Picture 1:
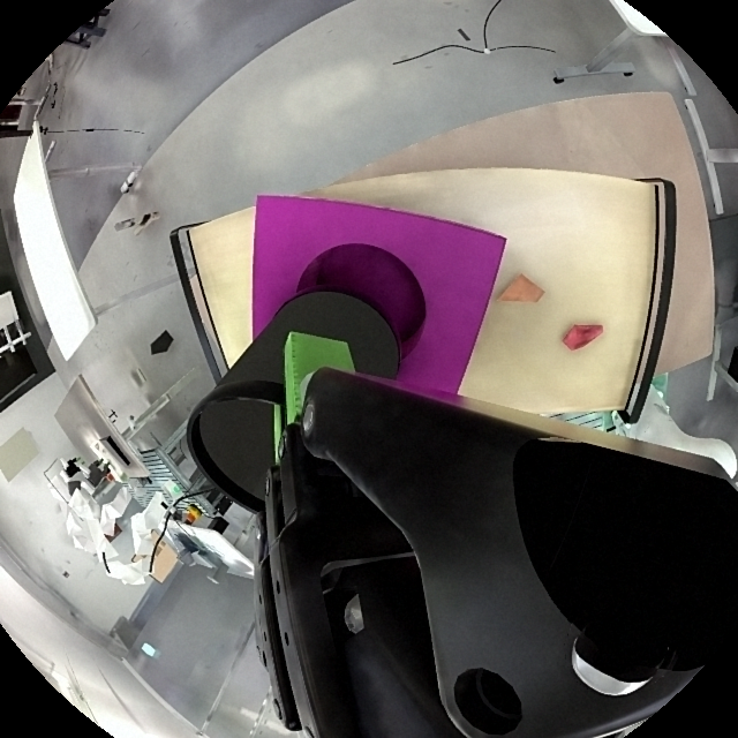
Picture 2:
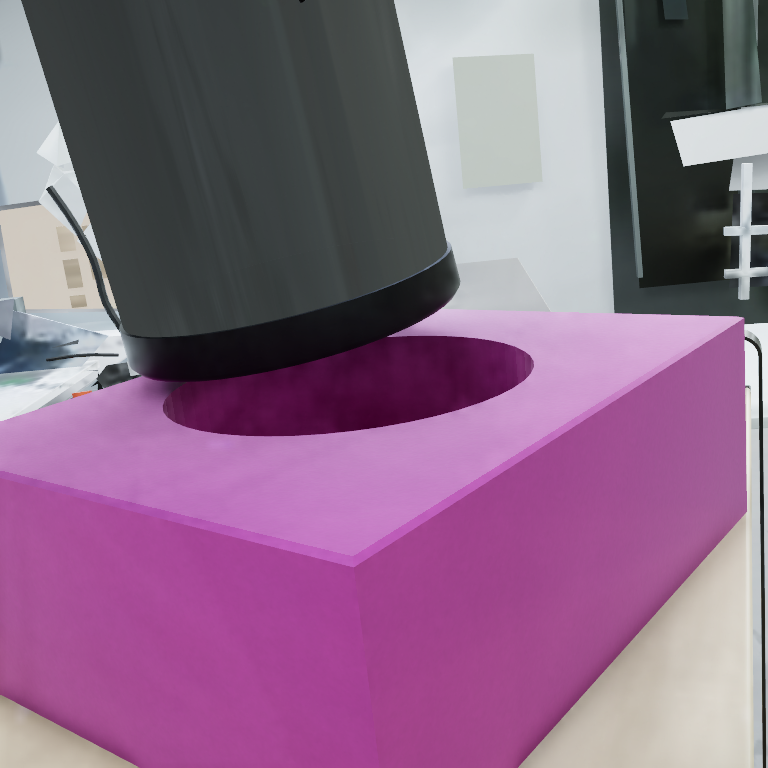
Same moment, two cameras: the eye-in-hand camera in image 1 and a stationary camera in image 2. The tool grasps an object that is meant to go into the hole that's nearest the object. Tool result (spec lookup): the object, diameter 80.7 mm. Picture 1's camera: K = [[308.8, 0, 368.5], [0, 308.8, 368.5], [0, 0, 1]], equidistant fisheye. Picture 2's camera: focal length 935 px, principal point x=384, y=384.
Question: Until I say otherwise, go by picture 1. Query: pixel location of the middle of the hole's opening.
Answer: x=357, y=311
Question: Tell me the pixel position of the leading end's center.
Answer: x=334, y=347
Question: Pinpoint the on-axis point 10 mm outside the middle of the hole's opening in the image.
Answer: x=352, y=317
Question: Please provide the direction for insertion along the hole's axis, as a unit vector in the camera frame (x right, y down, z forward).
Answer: [0.23, -0.48, 0.85]
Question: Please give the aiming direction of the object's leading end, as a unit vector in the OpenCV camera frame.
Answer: [0.13, -0.55, 0.83]
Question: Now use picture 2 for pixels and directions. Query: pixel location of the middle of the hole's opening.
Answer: x=348, y=377
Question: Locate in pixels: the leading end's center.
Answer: x=296, y=321
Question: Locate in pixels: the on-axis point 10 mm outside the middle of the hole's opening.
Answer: x=343, y=333
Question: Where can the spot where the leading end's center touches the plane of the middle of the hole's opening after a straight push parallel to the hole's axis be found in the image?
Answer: x=302, y=362
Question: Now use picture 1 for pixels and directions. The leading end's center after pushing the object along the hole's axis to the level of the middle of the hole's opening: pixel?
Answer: x=339, y=340
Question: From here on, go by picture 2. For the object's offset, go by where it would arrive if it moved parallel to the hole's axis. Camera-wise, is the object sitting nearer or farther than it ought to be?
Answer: farther
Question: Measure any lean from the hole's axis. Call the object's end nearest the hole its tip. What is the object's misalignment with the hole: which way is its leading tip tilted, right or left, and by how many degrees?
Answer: Right, 6.8 degrees
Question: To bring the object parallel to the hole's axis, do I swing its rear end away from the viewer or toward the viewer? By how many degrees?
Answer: Away, 2.8°
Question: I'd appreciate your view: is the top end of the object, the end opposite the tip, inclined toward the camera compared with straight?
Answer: Yes
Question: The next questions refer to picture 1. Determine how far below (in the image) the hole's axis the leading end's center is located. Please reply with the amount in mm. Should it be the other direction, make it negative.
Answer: 20.3
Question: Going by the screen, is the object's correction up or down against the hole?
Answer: The correction is up on the screen.
